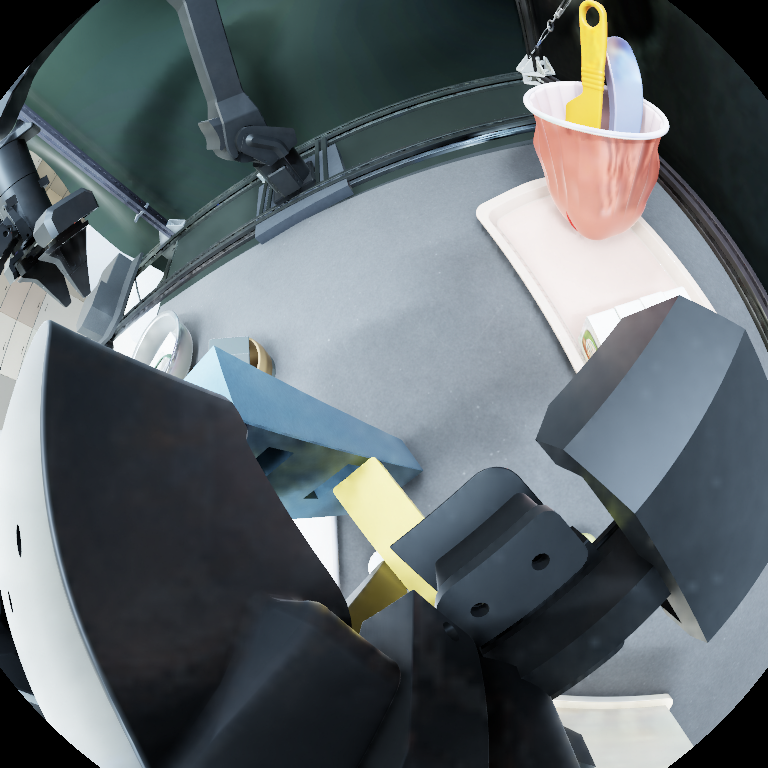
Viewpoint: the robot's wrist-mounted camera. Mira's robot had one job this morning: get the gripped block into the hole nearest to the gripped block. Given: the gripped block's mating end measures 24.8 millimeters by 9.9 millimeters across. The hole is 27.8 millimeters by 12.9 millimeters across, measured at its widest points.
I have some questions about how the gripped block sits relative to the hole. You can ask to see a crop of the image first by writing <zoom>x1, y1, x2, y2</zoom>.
<zoom>290, 400, 460, 570</zoom>
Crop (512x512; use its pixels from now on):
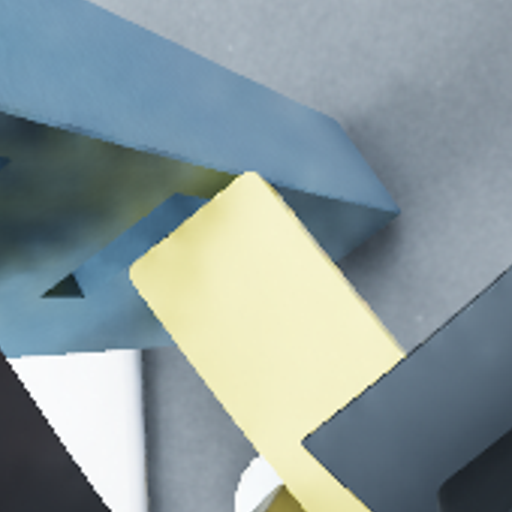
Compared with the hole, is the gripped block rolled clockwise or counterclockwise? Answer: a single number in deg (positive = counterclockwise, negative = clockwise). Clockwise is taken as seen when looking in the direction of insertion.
-11
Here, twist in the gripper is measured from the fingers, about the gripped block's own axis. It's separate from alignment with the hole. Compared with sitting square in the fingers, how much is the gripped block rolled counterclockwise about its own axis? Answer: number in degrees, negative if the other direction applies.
-9
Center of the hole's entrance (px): [127, 249]
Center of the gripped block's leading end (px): [196, 222]
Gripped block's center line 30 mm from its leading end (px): [317, 378]
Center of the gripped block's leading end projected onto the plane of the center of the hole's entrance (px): [191, 214]
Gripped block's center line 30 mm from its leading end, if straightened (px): [301, 388]
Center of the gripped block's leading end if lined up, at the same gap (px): [131, 257]
